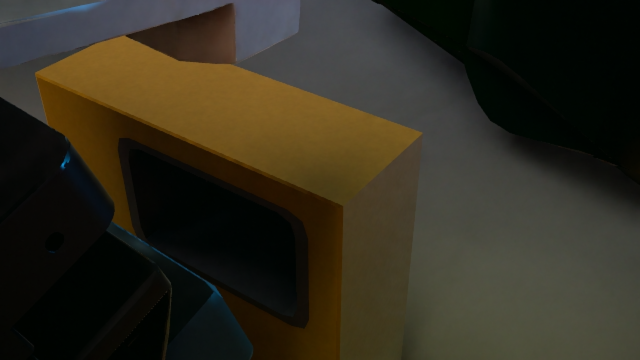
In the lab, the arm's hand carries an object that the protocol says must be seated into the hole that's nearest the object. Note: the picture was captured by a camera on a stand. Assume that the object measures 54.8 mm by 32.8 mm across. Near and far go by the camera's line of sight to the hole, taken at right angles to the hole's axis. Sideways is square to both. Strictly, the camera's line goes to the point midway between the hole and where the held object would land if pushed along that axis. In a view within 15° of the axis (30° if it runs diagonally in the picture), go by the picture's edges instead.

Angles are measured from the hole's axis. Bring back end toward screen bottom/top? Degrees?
Toward screen top, 9°

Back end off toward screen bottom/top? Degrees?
Toward screen bottom, 9°

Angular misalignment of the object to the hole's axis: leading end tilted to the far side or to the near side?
Near side

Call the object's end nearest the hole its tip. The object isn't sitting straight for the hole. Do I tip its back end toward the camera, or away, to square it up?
Toward

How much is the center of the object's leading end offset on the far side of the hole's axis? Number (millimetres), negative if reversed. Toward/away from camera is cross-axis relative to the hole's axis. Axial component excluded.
-1.7

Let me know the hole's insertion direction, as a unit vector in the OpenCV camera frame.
[0.58, -0.49, 0.66]

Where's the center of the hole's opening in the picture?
(210, 231)

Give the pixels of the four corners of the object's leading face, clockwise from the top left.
(76, 194), (221, 284), (261, 349), (126, 260)

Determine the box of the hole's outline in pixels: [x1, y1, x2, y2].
[125, 143, 297, 322]

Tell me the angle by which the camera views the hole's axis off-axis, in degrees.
58°

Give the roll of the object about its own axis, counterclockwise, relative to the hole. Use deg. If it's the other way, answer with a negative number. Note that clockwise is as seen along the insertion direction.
2

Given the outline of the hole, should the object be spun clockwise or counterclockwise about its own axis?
Clockwise

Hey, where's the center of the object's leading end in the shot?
(167, 270)

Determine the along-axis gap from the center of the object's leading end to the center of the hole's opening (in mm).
17.8 mm

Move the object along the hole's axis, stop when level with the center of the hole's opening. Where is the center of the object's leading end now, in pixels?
(215, 232)

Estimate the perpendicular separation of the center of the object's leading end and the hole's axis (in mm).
2.0 mm
